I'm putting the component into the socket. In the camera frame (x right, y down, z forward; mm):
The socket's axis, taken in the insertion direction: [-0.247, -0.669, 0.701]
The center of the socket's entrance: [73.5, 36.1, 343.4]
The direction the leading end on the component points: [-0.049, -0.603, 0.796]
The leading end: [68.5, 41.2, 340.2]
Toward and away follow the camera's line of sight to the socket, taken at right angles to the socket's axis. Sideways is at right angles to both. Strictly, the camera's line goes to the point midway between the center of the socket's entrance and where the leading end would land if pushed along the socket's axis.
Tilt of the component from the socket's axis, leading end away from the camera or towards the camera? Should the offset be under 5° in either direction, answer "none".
Away

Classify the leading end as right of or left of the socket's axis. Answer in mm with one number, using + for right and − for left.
-6.4

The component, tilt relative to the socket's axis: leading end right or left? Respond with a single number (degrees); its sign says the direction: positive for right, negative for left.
8
